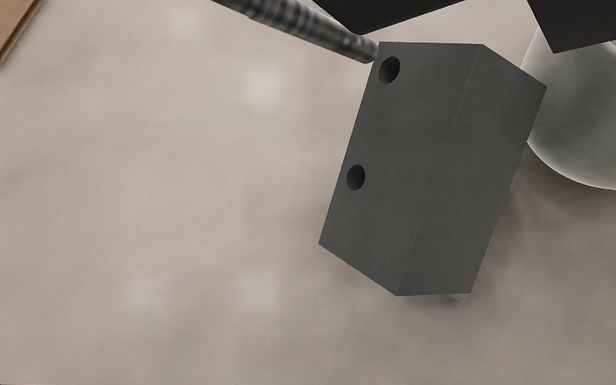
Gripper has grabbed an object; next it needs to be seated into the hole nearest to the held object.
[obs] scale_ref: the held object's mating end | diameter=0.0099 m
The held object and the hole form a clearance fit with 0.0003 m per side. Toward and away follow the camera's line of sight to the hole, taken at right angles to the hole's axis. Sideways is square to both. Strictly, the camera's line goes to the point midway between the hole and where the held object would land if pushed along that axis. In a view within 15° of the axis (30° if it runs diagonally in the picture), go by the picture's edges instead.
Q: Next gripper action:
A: Tilt the object's back end 2° toward the viewer, pivoting on its leading end. Move the object 3 mm toward the bottom of the picture. Then slide it straight in.
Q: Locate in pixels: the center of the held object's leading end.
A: [371, 53]
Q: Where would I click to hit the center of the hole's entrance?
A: [389, 70]
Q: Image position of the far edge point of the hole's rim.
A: [380, 66]
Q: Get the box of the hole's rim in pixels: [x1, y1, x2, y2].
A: [378, 56, 400, 84]
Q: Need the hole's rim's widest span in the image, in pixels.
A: 30 px
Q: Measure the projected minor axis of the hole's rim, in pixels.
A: 19 px
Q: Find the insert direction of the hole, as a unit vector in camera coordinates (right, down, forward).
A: [0.78, 0.13, 0.61]
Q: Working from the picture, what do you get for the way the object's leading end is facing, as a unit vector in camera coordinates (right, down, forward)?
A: [0.80, 0.13, 0.58]
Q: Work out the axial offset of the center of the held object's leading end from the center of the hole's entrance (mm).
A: 11 mm
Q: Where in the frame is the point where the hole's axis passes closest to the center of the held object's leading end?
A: [368, 60]
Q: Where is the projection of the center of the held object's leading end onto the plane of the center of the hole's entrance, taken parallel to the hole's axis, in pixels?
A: [392, 63]
